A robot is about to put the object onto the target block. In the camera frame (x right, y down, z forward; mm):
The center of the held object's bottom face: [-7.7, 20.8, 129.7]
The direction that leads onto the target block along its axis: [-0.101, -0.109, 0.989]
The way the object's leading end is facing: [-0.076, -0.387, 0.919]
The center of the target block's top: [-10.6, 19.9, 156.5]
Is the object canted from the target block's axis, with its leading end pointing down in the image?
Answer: No
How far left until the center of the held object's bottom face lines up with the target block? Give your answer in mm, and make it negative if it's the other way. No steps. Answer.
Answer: 0
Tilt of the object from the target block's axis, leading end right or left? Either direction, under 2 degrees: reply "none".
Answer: none
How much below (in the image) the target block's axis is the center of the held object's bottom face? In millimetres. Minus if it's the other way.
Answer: -2
